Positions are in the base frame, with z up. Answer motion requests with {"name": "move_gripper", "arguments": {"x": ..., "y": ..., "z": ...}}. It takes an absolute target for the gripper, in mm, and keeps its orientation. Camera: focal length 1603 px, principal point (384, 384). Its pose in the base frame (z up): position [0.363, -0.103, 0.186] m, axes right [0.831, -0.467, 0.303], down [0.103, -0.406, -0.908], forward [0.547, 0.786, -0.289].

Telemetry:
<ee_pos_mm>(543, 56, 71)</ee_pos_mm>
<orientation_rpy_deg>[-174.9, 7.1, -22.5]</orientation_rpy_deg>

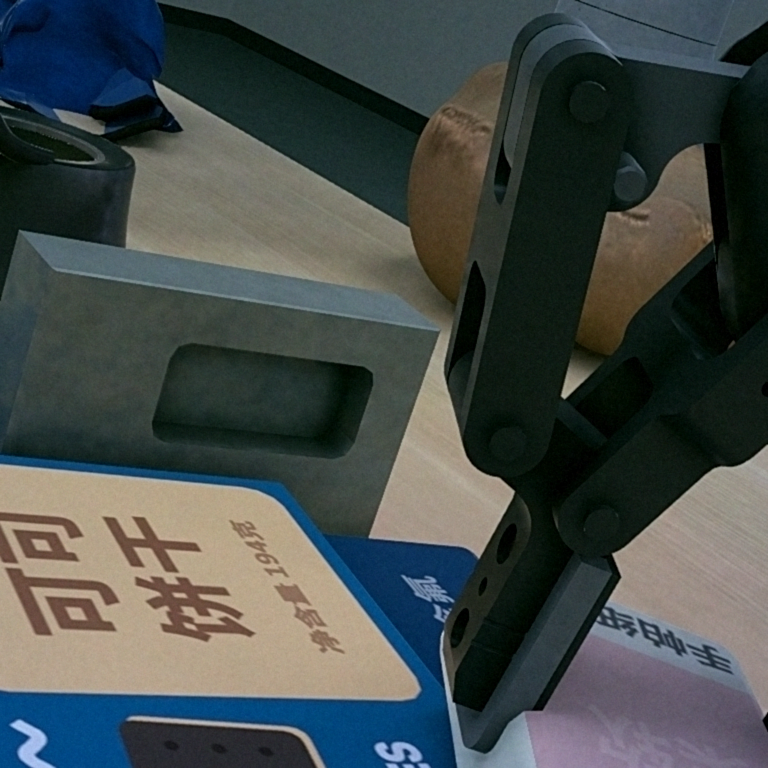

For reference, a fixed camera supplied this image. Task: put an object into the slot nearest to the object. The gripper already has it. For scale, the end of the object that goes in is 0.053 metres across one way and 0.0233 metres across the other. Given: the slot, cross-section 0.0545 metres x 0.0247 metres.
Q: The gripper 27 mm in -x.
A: {"name": "move_gripper", "arguments": {"x": 516, "y": 56, "z": 71}}
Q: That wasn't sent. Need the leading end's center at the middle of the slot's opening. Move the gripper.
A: {"name": "move_gripper", "arguments": {"x": 530, "y": 167, "z": 66}}
